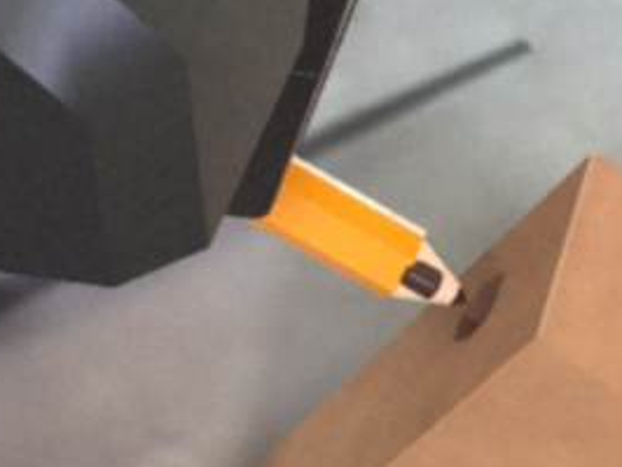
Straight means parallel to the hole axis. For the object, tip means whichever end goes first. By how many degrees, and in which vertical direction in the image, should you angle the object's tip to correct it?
3.7° down
